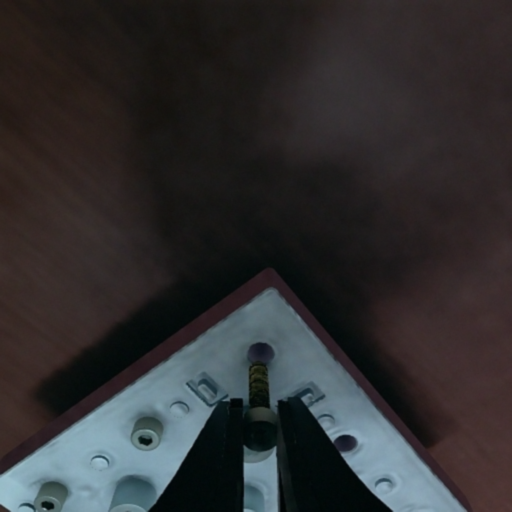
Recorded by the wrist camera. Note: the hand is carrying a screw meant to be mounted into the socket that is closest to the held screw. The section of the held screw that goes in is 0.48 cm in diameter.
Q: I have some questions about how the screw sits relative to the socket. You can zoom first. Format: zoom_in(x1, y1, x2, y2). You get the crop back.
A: zoom_in(160, 300, 340, 480)
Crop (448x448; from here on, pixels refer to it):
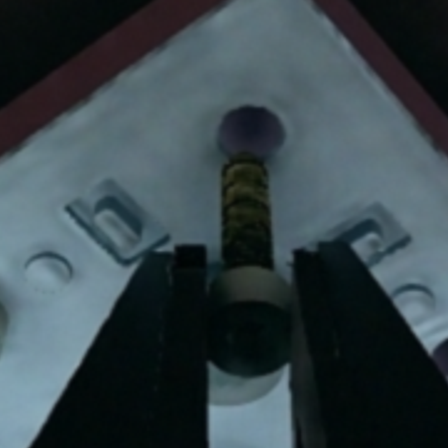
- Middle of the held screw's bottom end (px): (243, 166)
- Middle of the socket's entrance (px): (250, 134)
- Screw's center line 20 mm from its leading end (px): (248, 301)
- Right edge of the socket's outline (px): (282, 133)
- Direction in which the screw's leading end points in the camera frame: [-0.02, -0.35, 0.94]
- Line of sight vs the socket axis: 36°
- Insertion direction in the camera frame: [-0.01, -0.39, 0.92]
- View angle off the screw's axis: 35°

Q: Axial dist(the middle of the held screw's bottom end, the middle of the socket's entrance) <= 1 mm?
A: Yes
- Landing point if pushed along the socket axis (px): (243, 161)
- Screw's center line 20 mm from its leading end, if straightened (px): (246, 309)

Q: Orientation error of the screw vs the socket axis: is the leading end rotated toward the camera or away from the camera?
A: Away

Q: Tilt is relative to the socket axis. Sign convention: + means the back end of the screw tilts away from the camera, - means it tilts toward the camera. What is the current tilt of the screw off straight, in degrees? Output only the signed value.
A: -2

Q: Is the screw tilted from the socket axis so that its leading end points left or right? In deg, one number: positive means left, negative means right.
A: 1

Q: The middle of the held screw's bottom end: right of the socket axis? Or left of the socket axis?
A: Left

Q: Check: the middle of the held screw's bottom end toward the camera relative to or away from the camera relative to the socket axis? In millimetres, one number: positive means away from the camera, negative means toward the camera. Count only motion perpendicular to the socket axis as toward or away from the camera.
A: 3.4
